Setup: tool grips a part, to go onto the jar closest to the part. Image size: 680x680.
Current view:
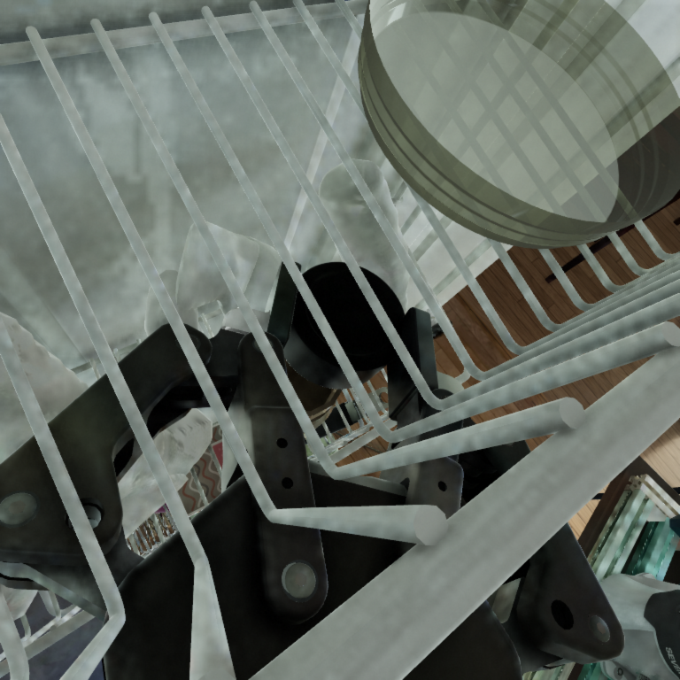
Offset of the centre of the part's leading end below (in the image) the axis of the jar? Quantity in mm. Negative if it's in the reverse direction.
-8.7
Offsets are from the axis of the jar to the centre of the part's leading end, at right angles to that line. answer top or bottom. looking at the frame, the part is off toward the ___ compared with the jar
top
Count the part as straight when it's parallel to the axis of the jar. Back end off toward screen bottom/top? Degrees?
Toward screen top, 6°
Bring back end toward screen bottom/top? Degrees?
Toward screen bottom, 6°
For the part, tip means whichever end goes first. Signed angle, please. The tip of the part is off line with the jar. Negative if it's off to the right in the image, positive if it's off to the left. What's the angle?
5°
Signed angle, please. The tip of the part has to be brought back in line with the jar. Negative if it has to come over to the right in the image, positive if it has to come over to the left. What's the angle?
-5°
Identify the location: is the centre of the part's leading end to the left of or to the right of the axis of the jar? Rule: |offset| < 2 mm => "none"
Right
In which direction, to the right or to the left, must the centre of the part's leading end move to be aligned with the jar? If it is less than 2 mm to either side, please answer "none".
Left
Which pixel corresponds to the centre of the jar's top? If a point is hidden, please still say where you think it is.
[300, 369]
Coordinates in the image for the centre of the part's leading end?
[332, 335]
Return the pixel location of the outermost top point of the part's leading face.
[330, 287]
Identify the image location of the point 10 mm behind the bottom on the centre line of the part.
[341, 323]
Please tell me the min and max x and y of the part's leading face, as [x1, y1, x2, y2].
[276, 287, 385, 389]
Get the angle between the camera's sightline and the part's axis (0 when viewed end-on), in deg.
34
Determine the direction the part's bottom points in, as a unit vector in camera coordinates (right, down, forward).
[-0.35, 0.44, 0.82]
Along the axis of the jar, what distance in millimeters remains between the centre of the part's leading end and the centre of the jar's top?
18.5 mm
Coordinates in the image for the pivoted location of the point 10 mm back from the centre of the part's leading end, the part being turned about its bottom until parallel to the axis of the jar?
[339, 325]
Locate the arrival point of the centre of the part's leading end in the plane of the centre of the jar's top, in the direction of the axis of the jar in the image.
[321, 351]
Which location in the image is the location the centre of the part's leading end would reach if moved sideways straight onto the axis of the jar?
[310, 354]
